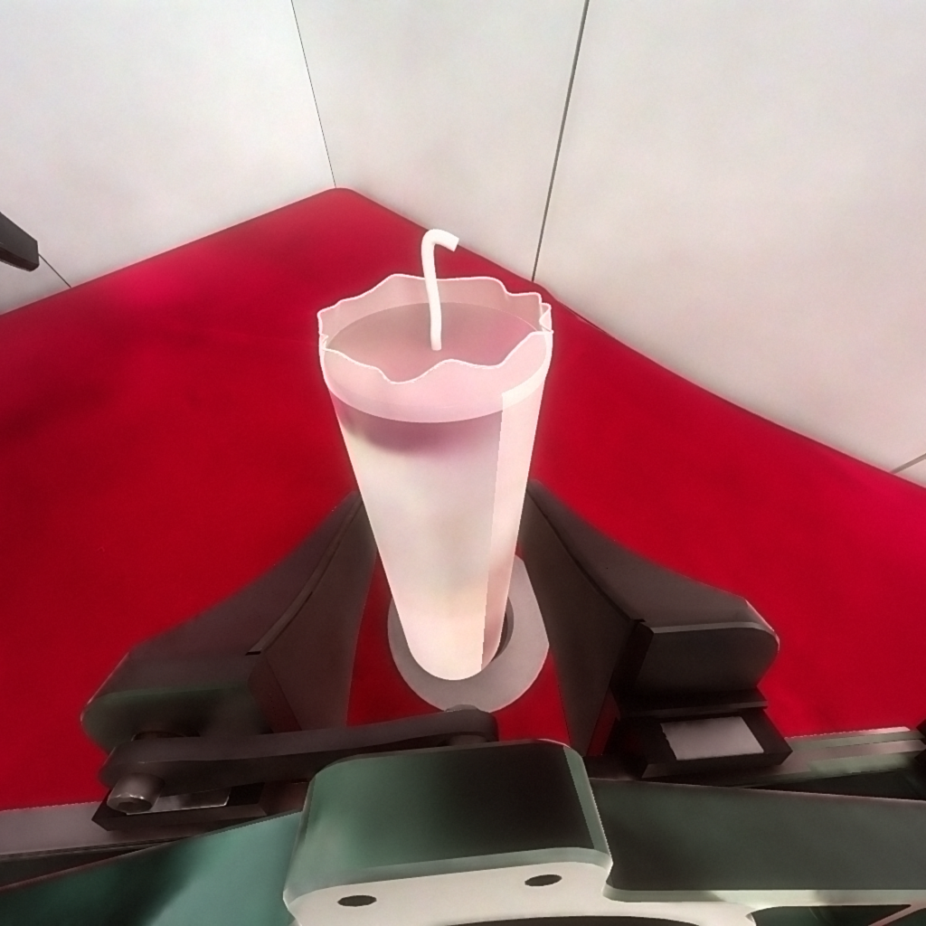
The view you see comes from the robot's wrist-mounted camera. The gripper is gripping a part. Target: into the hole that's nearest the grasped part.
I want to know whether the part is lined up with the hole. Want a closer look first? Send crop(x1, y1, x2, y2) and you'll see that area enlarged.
crop(200, 376, 750, 926)
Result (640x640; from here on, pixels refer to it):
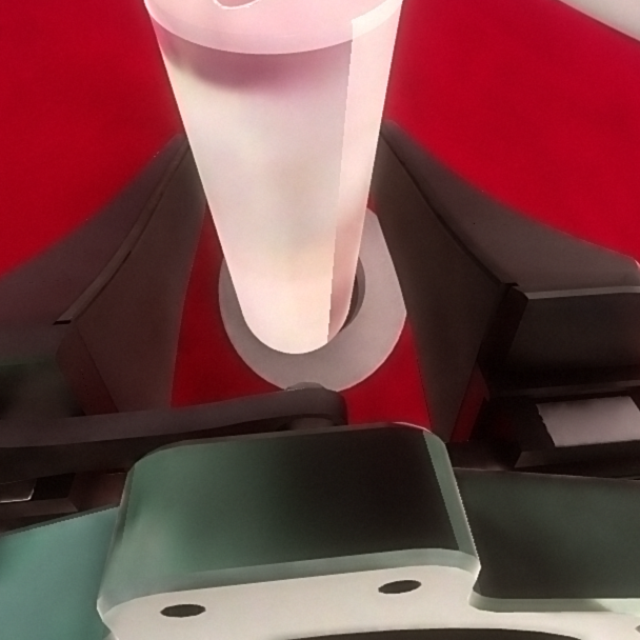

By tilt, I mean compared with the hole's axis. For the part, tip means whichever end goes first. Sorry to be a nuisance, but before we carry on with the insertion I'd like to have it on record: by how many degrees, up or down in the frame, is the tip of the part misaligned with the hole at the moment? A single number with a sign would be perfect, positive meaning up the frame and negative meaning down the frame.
-14°

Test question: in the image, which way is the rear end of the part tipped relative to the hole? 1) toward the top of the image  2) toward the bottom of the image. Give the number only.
1

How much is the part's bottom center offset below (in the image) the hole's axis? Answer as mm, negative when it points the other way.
7.4

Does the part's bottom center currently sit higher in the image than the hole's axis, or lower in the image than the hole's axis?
Lower

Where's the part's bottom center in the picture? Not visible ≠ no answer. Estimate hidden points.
(295,293)

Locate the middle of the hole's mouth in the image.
(313,279)

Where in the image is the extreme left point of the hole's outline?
(261,279)

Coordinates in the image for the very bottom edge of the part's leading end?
(294,354)

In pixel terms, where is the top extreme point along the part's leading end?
(296,241)

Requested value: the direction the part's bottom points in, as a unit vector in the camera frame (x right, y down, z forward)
[0.00, 0.72, 0.70]

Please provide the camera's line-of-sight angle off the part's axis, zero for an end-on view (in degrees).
21 degrees

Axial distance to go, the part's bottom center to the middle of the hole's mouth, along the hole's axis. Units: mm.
Unclear when looking along the axis: roughly 0 to 16 mm. A look from the side would settle it.

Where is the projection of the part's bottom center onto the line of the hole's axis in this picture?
(314,275)

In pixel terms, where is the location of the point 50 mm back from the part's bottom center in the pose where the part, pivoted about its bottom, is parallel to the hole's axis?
(295,274)

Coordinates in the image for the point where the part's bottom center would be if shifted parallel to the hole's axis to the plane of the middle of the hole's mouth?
(295,296)
